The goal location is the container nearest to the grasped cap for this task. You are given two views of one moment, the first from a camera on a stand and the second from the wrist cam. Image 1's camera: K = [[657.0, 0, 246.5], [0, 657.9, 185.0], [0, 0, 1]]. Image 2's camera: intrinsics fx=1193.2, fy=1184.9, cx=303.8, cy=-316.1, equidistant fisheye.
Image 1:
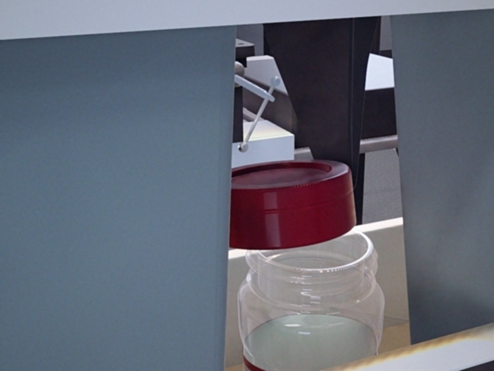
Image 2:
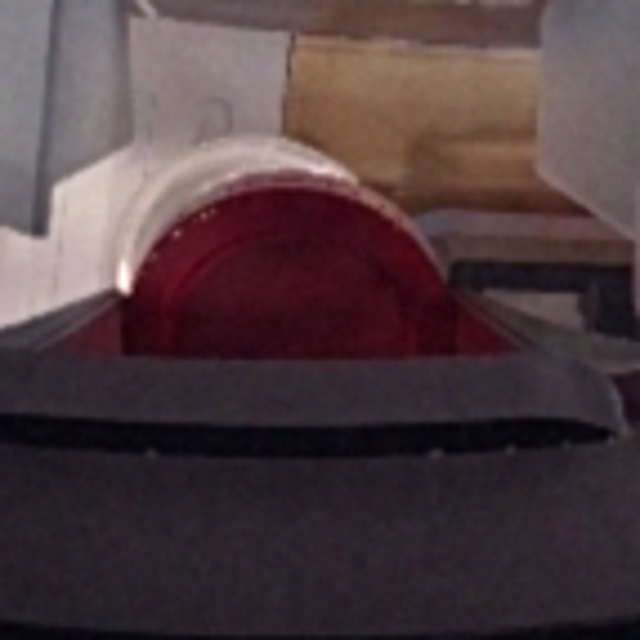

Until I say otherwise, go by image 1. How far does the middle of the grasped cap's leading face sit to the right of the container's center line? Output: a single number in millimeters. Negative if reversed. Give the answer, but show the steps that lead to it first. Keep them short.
Leading end at x=281, y=227, container at x=311, y=243
Gap along the axis ≈ 4.1 mm
Pushed straight on, it lands at x=281, y=240
Its miss has a component of 30.2 px to the left
Scale that way ≈ 3.32 px/mm
Offset = 30.2 / 3.32 = 9.1 mm
=> -9.1
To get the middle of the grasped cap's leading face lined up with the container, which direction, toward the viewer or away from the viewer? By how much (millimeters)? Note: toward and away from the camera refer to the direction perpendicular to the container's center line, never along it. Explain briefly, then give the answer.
Leading end at x=281, y=227, container at x=311, y=243
Gap along the axis ≈ 4.1 mm
Pushed straight on, it lands at x=281, y=240
Its miss has a component of 2.7 px away from the viewer
Scale that way ≈ 1.39 px/mm
Offset = 2.7 / 1.39 = 1.9 mm
=> Toward, 1.9 mm
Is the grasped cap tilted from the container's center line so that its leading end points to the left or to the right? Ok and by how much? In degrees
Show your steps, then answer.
Leading end at x=281, y=227
10 mm back along its center line: x=278, y=195
If it were straight, that would be at x=281, y=196
The difference has a component of 3.2 px to the left
At about 3.36 px/mm, that's 3.2 / 3.36 = 1.0 mm
Its tail end leans asin(1.0 / 10) = 6° that way, so its leading end points to the right
=> Right, 6°
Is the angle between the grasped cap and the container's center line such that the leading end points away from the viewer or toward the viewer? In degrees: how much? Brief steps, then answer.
Leading end at x=281, y=227
10 mm back along its center line: x=278, y=195
If it were straight, that would be at x=281, y=196
The difference has a component of 1.6 px away from the viewer
At about 1.2 px/mm, that's 1.6 / 1.2 = 1.3 mm
Its tail end leans asin(1.3 / 10) = 7° that way, so its leading end points toward the viewer
=> Toward, 7°
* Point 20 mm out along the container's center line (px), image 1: x=312, y=180
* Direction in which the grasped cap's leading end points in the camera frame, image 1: [0.10, 0.97, 0.20]
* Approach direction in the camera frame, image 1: [0.02, 0.94, 0.34]
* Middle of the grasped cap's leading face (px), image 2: x=289, y=319
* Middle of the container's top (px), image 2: x=243, y=274
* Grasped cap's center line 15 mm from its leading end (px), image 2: x=288, y=345
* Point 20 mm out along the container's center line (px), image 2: x=234, y=279
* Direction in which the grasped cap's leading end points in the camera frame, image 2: [0.00, 0.29, 0.96]
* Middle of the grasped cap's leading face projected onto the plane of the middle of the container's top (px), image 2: x=289, y=317
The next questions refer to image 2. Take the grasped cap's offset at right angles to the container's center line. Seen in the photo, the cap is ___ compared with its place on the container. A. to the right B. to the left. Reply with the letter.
A
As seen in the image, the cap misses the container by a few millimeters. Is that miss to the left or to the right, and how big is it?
To the right, 6.7 mm
